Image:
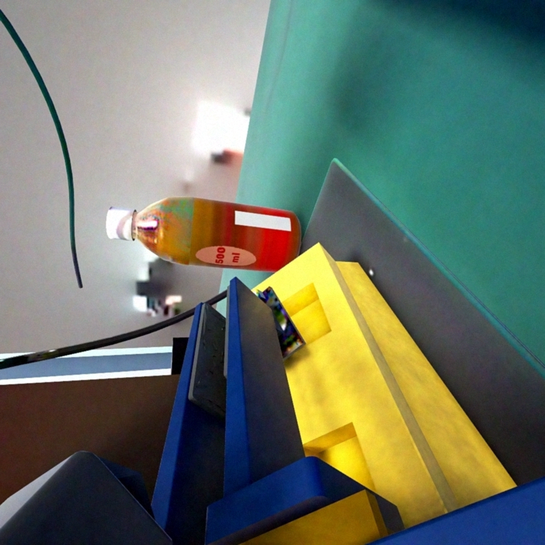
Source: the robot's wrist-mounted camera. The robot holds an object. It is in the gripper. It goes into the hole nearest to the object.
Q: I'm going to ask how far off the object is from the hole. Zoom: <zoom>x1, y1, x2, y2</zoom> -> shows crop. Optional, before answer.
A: <zoom>170, 240, 440, 510</zoom>
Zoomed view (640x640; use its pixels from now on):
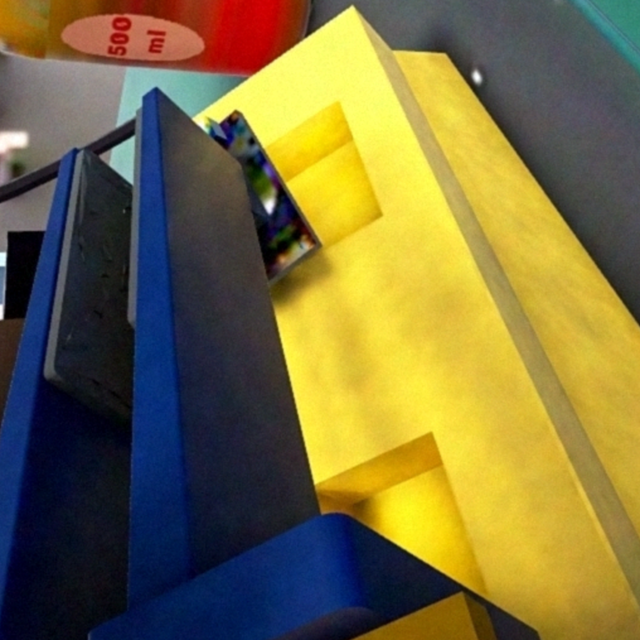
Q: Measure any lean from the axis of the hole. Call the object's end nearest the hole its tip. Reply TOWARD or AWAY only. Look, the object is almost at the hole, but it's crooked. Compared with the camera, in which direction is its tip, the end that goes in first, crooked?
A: AWAY
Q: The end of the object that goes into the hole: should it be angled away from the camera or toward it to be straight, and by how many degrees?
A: Toward the camera, 17°
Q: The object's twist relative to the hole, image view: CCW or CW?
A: CCW
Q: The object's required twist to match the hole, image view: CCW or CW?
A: CW
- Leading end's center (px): x=217, y=225
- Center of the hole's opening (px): x=295, y=191
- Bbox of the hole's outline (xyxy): [225, 98, 383, 295]
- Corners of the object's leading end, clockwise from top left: x=129, y=209, x=242, y=112, x=323, y=245, x=189, y=349
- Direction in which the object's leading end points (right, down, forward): [0.51, 0.33, 0.79]
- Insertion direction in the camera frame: [0.61, 0.54, 0.58]
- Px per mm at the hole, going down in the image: 4.0
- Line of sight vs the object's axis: 34°
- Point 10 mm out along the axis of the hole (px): x=271, y=173
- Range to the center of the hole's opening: 17.6 cm
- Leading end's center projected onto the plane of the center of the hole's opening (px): x=263, y=256
